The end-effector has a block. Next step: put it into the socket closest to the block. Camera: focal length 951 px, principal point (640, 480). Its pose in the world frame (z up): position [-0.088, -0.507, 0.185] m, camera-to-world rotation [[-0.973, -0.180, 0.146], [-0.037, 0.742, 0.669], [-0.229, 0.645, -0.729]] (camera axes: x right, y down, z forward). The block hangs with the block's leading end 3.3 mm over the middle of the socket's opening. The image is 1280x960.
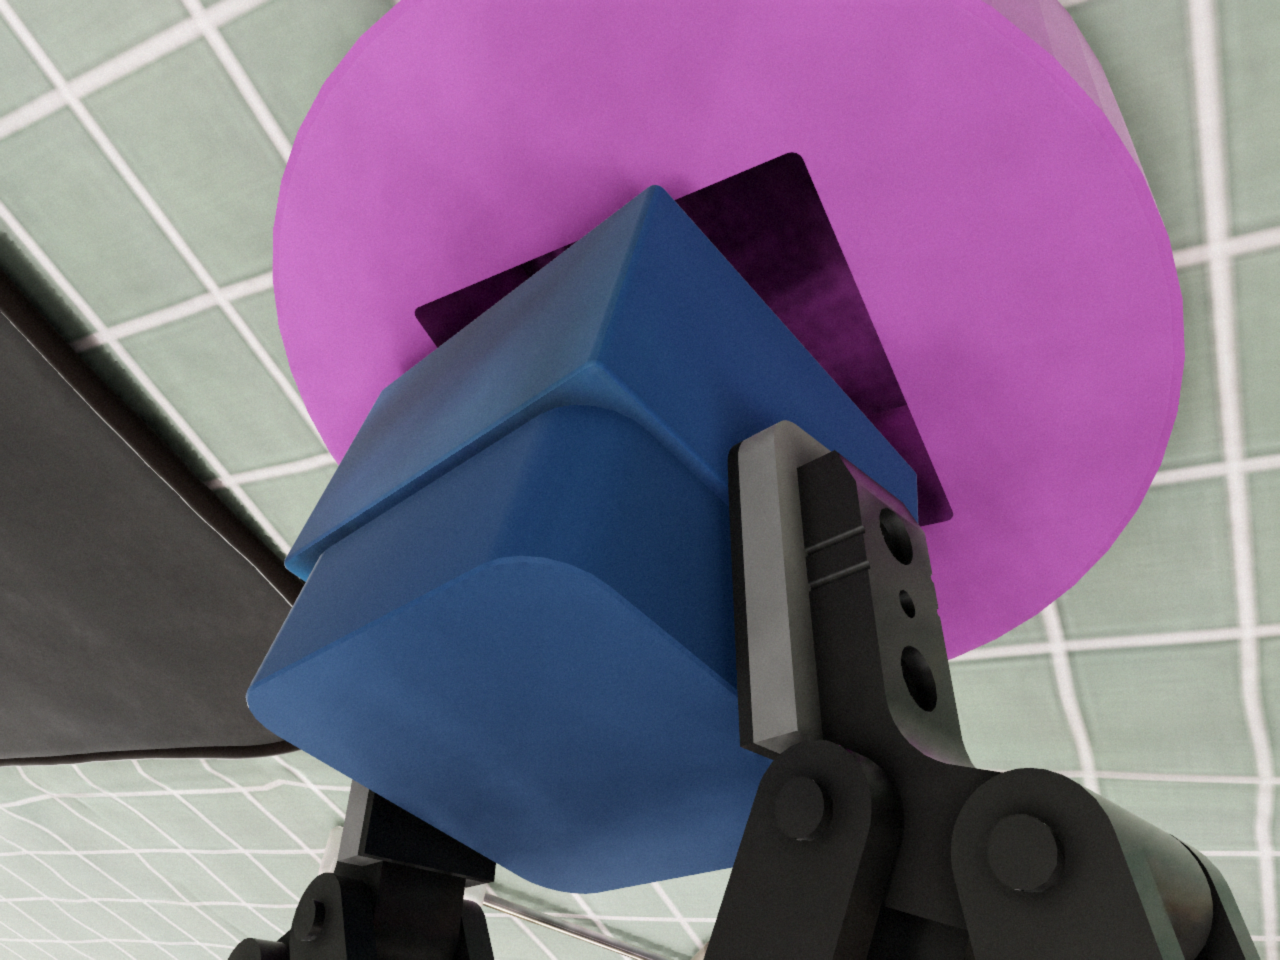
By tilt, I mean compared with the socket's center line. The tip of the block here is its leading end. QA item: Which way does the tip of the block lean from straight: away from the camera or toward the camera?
The tip leans 3° toward the camera.
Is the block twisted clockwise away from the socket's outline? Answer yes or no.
No
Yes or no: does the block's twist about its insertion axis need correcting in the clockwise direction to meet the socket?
Yes
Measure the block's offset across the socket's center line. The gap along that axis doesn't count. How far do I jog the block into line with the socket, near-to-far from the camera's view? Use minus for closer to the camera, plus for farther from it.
-3.8 mm
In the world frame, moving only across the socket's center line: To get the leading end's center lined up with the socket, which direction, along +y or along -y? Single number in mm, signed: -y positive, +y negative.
2.5
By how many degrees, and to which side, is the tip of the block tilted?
4° to the left
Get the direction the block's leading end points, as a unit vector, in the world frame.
[0.05, -0.07, -1.00]
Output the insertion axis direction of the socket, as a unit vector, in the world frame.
[0.00, 0.00, -1.00]
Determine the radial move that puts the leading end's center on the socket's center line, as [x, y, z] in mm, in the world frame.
[-6.3, -2.5, 0.0]
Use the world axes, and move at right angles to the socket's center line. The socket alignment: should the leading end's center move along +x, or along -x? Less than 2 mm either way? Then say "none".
-x
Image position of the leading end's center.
(642, 433)
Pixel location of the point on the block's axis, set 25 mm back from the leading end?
(611, 548)
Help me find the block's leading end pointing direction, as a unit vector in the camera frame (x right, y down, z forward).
[0.18, -0.70, 0.69]
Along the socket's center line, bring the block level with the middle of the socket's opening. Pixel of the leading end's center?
(646, 420)
